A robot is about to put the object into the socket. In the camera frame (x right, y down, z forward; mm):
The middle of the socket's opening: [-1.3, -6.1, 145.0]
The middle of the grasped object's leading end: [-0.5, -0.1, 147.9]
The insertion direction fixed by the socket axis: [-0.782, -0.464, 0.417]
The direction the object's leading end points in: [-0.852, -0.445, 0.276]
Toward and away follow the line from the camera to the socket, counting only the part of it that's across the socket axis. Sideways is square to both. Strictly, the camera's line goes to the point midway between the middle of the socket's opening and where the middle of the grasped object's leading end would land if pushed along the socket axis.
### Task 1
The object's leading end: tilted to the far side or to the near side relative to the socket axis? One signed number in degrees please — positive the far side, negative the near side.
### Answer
-9
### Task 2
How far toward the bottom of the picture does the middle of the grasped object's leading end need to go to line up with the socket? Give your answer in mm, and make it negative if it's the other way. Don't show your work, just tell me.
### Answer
-5
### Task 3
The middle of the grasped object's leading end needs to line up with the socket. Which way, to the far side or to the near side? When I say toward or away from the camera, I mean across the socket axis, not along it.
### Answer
near side
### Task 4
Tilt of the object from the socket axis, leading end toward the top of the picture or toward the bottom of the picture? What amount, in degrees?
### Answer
down, 3 deg
